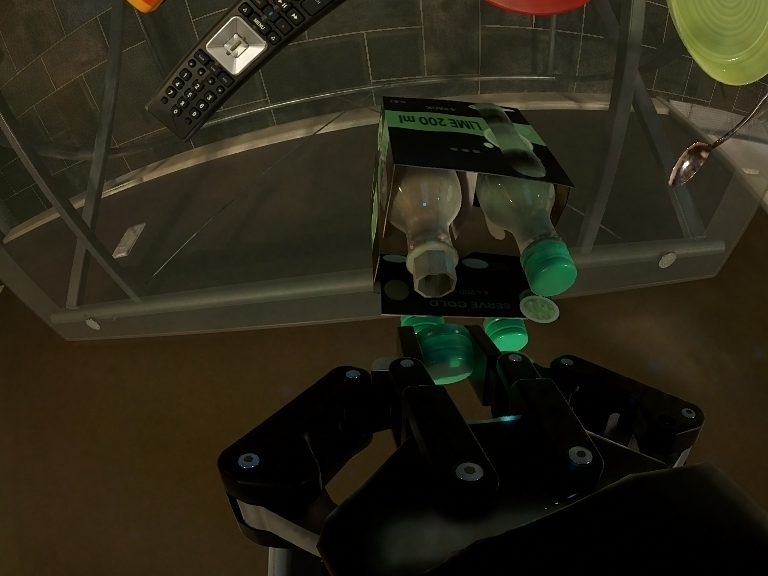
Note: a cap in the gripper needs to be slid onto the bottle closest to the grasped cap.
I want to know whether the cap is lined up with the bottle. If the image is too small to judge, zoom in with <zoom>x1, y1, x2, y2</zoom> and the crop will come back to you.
<zoom>370, 250, 540, 420</zoom>
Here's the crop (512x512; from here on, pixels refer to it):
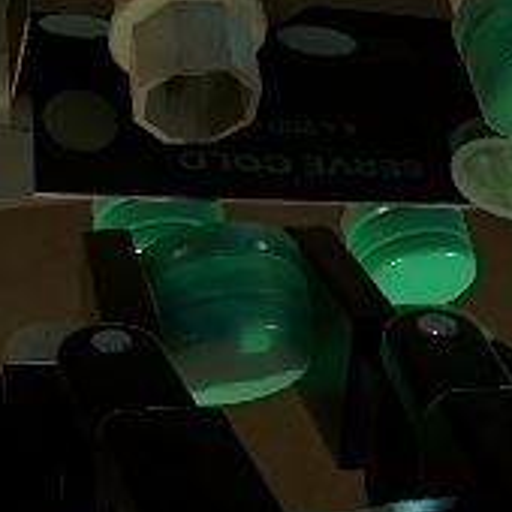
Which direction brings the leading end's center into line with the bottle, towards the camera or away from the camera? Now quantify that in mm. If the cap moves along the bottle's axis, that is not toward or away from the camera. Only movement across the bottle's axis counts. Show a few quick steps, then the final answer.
Leading end at (213, 266), bottle at (197, 105)
Gap along the axis ≈ 26.8 mm
Pushed straight on, it lands at (194, 122)
Its miss has a component of 16.7 px away from the camera
Scale that way ≈ 3.92 px/mm
Offset = 16.7 / 3.92 = 4.3 mm
Final answer: 4.3 mm towards
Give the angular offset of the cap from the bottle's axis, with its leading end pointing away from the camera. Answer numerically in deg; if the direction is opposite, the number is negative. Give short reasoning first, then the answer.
If it were straight, the cap would be seen about 60° from end-on
It's seen about 60° from end-on
Its tail end leans 60 - 60 = 0°
Final answer: 0
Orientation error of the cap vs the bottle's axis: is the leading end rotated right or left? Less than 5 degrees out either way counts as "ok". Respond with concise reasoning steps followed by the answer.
Leading end at (213, 266)
10 mm back along its center line: (221, 327)
If it were straight, that would be at (221, 327)
The difference has a component of 0.1 px right
At about 7.09 px/mm, that's 0.1 / 7.09 = 0.0 mm
Its tail end leans asin(0.0 / 10) = 0° that way
Final answer: ok
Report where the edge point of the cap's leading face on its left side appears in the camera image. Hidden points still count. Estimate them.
(125, 278)
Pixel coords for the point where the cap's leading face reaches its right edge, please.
(301, 254)
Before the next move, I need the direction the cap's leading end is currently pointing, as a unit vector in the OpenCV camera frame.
[-0.03, -0.79, 0.62]
